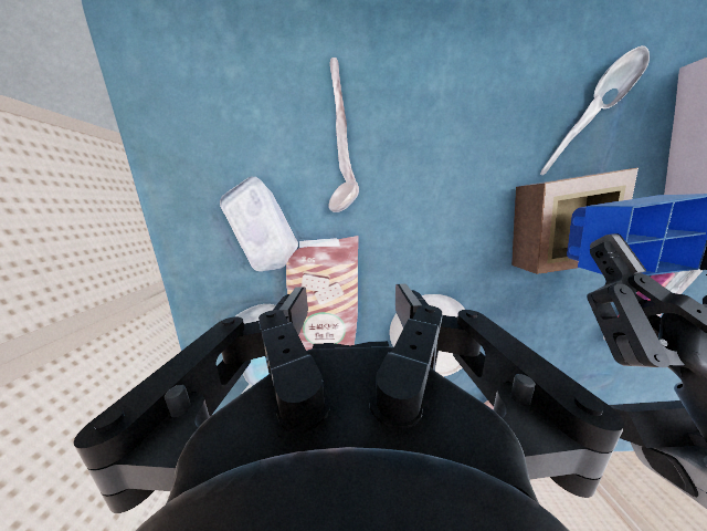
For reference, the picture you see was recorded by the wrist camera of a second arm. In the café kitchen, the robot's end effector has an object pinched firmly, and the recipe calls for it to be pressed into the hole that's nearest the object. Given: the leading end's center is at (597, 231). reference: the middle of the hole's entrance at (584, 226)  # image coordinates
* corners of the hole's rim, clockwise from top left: (558, 200), (620, 190), (609, 250), (551, 259)
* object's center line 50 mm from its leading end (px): (660, 238)
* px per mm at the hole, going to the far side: 0.8
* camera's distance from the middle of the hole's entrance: 35.9 cm
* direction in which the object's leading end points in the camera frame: [0.06, -0.29, 0.96]
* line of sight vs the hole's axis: 49°
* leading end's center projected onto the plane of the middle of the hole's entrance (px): (584, 229)

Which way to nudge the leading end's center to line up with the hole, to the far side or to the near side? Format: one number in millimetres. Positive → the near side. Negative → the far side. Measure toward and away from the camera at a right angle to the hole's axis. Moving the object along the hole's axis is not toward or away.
1.8

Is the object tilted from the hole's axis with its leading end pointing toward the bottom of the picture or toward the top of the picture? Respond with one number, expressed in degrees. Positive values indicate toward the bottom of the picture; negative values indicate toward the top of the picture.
-1

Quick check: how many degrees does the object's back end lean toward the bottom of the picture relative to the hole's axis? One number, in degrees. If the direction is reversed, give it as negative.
1

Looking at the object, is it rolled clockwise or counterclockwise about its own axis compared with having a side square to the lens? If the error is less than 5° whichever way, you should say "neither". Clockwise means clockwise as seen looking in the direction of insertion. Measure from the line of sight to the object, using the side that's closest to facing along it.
counterclockwise

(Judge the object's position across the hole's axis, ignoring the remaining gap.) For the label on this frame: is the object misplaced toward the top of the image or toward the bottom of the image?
Bottom

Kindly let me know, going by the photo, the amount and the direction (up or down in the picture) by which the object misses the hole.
Down, 3.9 mm
